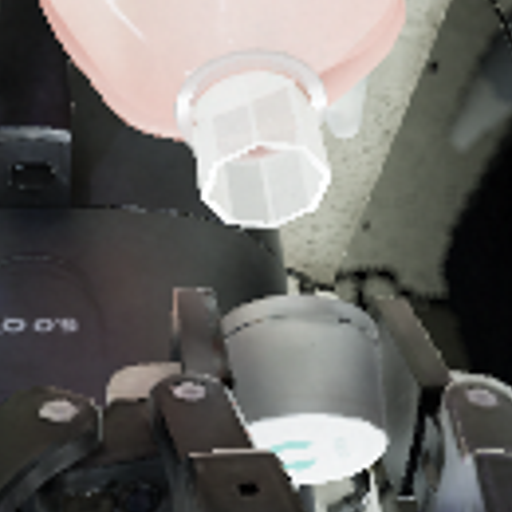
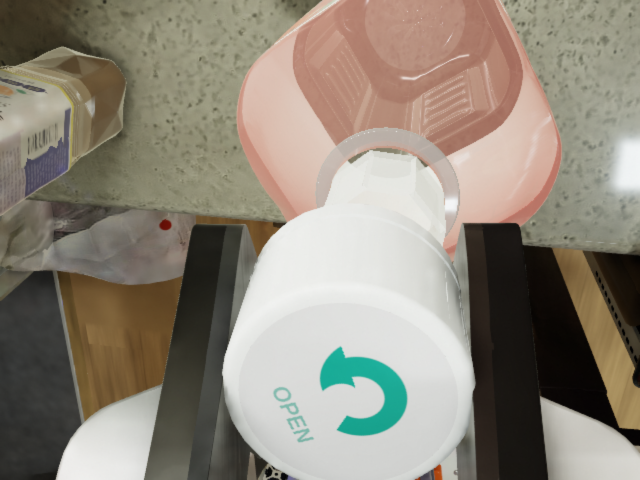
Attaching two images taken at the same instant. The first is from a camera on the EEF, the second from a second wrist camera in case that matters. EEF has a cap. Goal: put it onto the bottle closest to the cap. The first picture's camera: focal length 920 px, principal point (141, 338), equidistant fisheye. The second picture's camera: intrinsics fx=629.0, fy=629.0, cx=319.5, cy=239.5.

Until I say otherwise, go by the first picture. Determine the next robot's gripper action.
Tilt the cap's rear end 4° right, pivoting on its leading end. Move the cap 7 mm to the near side. Then push it straight on.
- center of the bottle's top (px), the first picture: (266, 186)
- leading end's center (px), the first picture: (293, 340)
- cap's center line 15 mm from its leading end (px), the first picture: (299, 412)
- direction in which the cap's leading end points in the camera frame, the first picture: [0.01, -0.85, 0.52]
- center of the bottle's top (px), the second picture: (380, 243)
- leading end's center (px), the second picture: (354, 300)
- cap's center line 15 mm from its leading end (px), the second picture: (349, 359)
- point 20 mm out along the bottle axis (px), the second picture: (372, 296)
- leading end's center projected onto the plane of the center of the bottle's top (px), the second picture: (372, 212)
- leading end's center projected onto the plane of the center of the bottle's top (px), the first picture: (269, 208)
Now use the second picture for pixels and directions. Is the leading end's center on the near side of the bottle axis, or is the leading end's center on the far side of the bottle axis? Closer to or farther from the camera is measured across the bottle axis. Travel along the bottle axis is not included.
near side
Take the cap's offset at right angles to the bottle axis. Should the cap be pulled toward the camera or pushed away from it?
pushed
